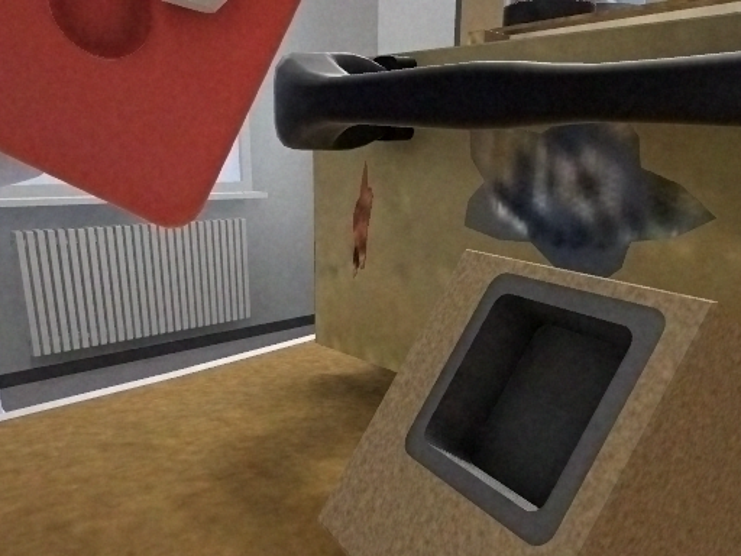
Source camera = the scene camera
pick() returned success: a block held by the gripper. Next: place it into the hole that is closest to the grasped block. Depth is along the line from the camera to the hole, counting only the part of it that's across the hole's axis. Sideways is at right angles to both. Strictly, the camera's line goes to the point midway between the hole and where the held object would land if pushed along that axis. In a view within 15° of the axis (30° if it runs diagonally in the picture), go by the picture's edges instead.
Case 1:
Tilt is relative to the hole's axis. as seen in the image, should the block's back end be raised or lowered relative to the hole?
it should be raised.

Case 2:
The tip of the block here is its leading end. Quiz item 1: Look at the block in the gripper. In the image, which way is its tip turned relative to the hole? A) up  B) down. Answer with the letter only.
A

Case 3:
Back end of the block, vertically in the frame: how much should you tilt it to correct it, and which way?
4.6°, up

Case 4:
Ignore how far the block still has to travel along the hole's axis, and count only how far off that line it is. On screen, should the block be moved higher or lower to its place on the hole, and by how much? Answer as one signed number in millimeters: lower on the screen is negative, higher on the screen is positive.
-10 mm

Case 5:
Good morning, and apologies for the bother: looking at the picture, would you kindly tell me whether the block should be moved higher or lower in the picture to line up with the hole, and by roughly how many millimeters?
Lower, by 10 mm

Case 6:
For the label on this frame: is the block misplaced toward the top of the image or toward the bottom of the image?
Top
